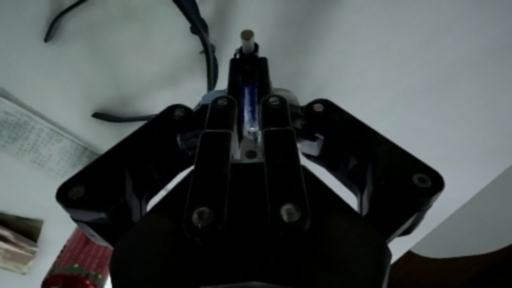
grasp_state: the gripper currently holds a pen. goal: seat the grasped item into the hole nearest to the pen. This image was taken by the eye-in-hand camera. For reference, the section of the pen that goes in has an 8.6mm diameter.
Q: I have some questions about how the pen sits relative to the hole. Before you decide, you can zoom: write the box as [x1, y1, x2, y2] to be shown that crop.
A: [210, 100, 310, 200]
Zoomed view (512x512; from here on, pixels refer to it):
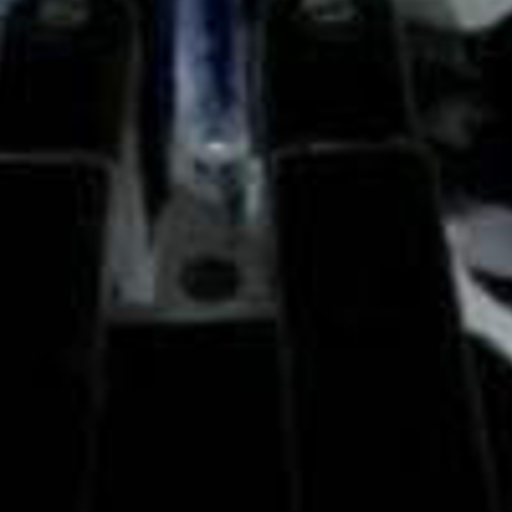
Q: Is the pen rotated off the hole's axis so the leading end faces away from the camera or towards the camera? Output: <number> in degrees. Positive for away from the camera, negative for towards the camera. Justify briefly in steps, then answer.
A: Leading end at [232, 246]
50 mm back along its center line: [222, 123]
If it were straight, that would be at [237, 48]
The difference has a component of 65.8 px towards the camera
At about 4.69 px/mm, that's 65.8 / 4.69 = 14.0 mm
Its back end leans asin(14.0 / 50) = 16° that way, so its leading end points away from the camera
Answer: 16
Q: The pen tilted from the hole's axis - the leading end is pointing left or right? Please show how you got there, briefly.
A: Leading end at [232, 246]
50 mm back along its center line: [222, 123]
If it were straight, that would be at [237, 48]
The difference has a component of 13.3 px left
At about 6.51 px/mm, that's 13.3 / 6.51 = 2.0 mm
Its back end leans asin(2.0 / 50) = 2° that way, so its leading end points right
Answer: Right
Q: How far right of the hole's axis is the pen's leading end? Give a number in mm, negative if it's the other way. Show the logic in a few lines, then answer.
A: Leading end at [232, 246], hole at [210, 279]
Gap along the axis ≈ 3.6 mm
Pushed straight in, it lands at [231, 258]
Its miss has a component of 20.7 px right
Scale that way ≈ 5.48 px/mm
Offset = 20.7 / 5.48 = 3.8 mm
Answer: 3.8
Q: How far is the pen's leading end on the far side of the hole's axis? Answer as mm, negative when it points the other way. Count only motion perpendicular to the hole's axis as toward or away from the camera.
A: 5.0
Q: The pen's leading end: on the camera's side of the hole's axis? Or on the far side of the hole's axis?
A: Far side
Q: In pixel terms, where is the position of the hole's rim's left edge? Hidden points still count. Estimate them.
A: [179, 279]
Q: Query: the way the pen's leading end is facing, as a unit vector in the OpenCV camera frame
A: [0.03, 0.38, 0.92]
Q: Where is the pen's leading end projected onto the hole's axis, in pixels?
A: [210, 267]
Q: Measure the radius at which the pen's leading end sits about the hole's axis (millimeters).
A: 6.2 mm
